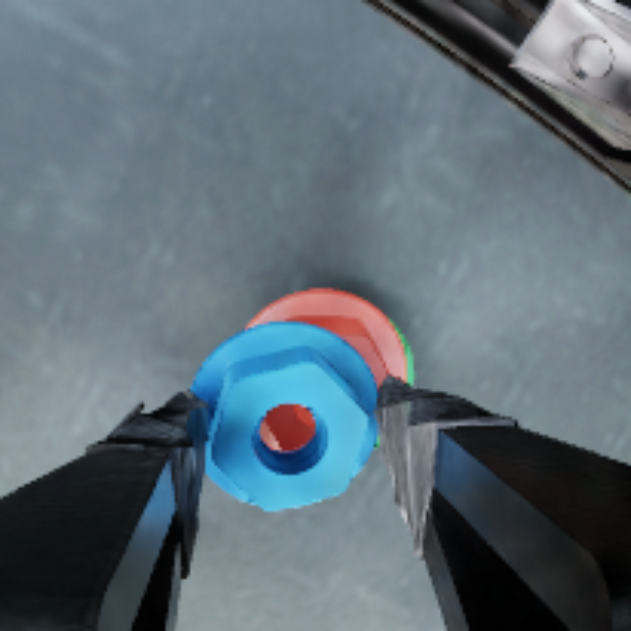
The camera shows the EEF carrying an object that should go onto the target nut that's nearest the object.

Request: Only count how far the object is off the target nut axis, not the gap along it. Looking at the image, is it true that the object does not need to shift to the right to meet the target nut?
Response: No

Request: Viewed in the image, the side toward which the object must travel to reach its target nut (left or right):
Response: Right

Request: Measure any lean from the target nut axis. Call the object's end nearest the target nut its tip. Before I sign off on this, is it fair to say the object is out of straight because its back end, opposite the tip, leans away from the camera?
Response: No

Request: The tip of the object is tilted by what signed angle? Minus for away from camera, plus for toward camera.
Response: -4.0°
